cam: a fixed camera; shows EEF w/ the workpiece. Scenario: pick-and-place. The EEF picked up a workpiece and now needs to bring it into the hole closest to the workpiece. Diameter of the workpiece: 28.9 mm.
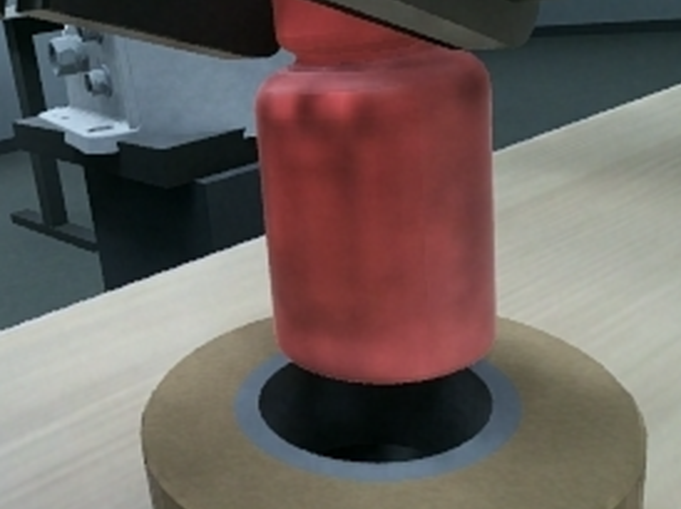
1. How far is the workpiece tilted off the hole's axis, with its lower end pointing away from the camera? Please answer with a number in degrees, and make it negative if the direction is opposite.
0
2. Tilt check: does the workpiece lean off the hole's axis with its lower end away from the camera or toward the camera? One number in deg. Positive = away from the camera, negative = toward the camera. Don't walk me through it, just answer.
0
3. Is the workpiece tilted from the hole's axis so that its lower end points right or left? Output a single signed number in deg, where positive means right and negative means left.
0
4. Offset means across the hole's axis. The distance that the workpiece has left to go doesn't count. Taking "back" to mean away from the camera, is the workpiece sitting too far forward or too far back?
too far back
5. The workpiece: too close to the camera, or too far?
Too far
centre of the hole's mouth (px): [370, 395]
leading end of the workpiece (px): [381, 333]
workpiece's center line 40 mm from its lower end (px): [363, 33]
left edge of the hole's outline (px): [258, 396]
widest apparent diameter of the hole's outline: 234 px
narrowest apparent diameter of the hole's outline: 119 px
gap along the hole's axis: 7.9 mm
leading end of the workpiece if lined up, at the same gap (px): [367, 344]
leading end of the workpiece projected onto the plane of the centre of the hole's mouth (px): [384, 384]
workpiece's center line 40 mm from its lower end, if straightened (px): [365, 33]
